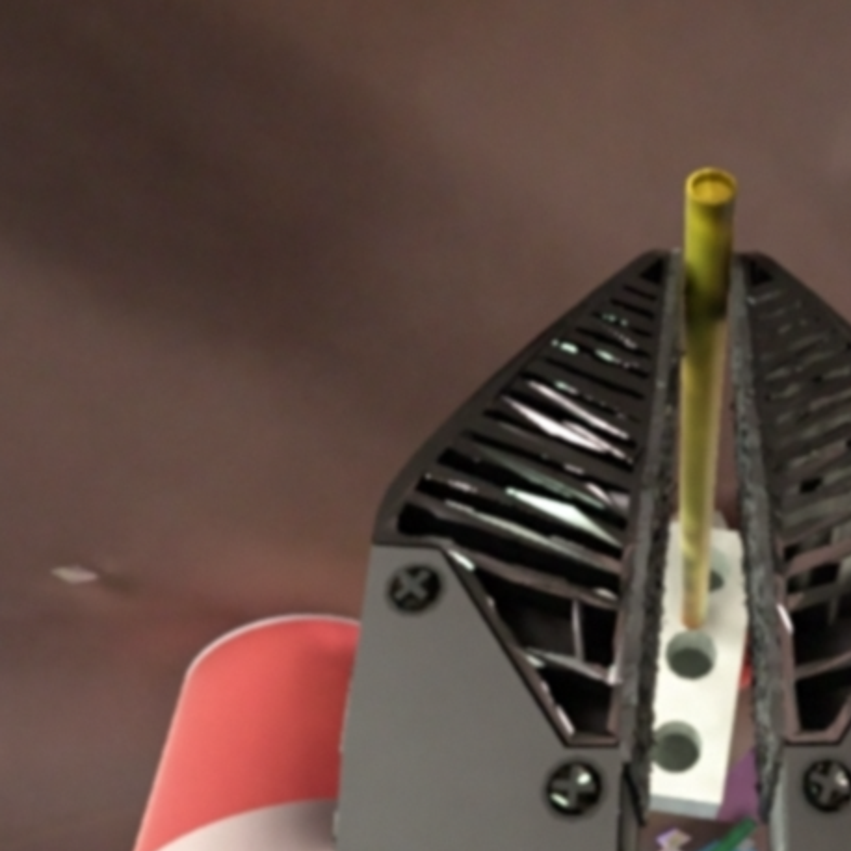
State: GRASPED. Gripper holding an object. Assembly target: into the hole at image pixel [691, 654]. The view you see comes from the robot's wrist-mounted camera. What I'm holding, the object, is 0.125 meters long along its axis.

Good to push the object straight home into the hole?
No. Tilt the object's rear end 7.4° to the near side, pivoting on its leading end. Move the object 8 mm to the near side. Then push it straight in.
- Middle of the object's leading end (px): (693, 618)
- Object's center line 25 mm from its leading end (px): (695, 569)
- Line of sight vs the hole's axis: 14.2°
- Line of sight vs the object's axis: 23.7°

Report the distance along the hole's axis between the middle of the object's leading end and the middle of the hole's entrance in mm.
Unclear from nearly end-on: probably 0 to 13 mm. A side view would settle it.
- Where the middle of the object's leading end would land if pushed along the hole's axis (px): (693, 619)
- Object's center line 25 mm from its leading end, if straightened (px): (696, 583)
